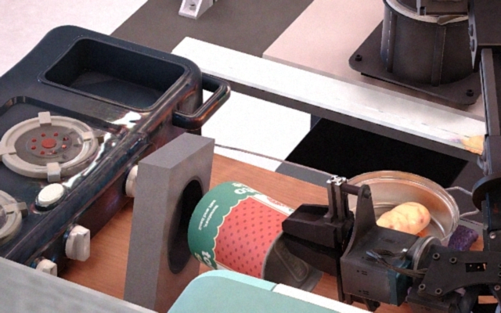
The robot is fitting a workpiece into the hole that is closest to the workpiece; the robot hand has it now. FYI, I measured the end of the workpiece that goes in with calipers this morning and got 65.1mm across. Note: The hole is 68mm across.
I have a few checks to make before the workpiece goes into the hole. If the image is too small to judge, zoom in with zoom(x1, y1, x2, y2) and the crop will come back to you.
zoom(130, 80, 350, 300)
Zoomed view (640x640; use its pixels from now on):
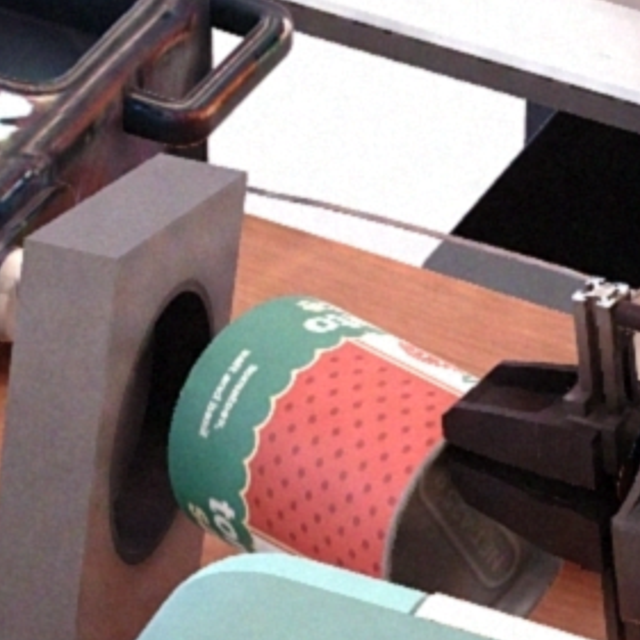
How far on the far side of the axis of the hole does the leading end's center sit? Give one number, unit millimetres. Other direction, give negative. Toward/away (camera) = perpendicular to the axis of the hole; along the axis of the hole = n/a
-1.2
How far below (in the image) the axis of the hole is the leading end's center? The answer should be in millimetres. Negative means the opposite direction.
-7.1
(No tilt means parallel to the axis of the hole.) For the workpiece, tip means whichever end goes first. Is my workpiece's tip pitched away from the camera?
Yes.
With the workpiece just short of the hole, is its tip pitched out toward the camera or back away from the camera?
Back away from the camera
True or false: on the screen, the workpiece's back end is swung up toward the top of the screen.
False
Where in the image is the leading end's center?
(264, 415)
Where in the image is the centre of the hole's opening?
(162, 421)
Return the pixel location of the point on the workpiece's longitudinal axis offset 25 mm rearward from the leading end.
(330, 450)
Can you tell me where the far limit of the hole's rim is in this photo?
(200, 430)
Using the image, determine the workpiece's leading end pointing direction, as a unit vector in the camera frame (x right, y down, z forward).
[-0.67, -0.32, 0.67]
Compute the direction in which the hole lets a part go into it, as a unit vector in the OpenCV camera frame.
[-0.94, -0.20, 0.27]
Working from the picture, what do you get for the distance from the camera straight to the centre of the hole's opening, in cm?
136.8 cm
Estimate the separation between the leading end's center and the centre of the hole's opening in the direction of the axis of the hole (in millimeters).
26.1
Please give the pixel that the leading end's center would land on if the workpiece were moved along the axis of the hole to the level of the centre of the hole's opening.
(167, 394)
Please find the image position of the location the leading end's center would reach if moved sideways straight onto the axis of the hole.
(259, 443)
